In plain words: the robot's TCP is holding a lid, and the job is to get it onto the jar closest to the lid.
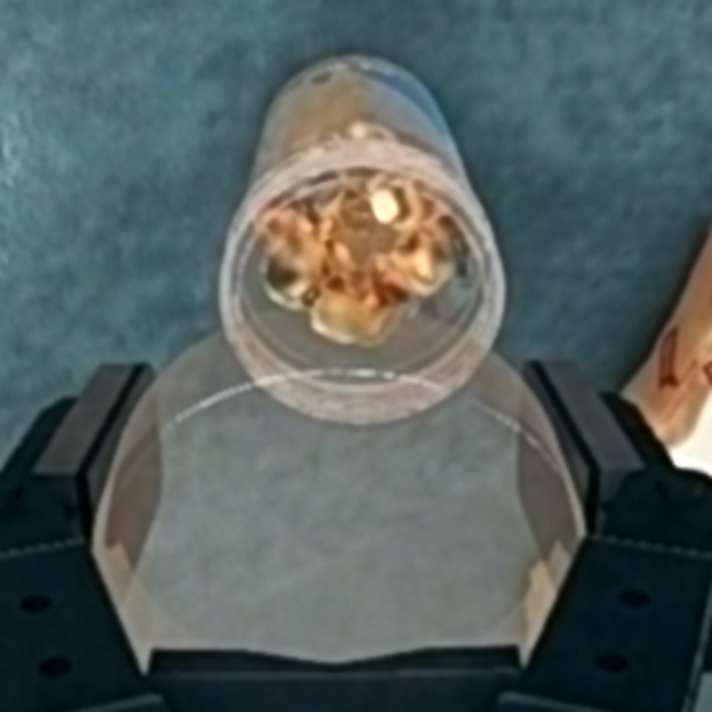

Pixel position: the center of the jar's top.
(362, 298)

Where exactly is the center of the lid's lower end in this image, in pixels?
(338, 511)

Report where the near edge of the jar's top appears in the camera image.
(358, 160)

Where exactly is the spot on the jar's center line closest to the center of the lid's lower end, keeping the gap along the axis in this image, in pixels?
(376, 571)

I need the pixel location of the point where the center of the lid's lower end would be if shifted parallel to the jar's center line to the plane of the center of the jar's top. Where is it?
(337, 255)

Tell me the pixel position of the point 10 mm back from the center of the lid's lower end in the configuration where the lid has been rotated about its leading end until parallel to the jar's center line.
(339, 561)

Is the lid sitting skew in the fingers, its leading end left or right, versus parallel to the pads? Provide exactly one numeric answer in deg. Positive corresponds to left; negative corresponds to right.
1

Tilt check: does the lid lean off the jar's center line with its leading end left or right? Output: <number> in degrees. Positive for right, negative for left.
0

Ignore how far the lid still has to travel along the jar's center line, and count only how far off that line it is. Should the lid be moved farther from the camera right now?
Yes

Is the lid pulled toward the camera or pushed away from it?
pulled

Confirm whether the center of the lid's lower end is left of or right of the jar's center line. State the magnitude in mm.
4.4 mm left

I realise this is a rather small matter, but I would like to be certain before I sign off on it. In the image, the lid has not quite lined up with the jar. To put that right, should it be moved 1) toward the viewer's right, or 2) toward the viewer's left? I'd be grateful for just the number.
1
